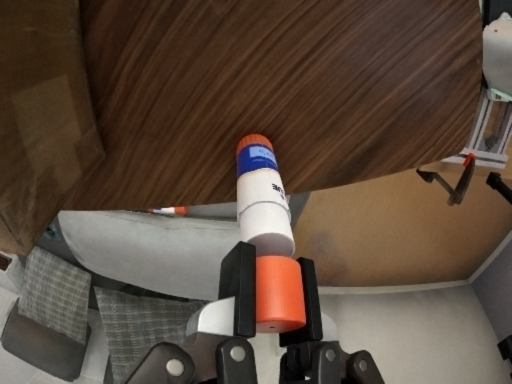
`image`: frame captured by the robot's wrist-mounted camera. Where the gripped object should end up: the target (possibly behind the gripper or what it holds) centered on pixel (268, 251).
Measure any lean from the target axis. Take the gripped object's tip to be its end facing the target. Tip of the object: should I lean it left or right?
Left.

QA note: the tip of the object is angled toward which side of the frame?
Right

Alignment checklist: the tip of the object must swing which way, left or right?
left

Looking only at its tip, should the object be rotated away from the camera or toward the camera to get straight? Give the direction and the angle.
Away from the camera, 11°

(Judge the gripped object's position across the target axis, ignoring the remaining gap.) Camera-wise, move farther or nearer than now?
Nearer

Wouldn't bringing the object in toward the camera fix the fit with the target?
Yes

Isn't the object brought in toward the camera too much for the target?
No
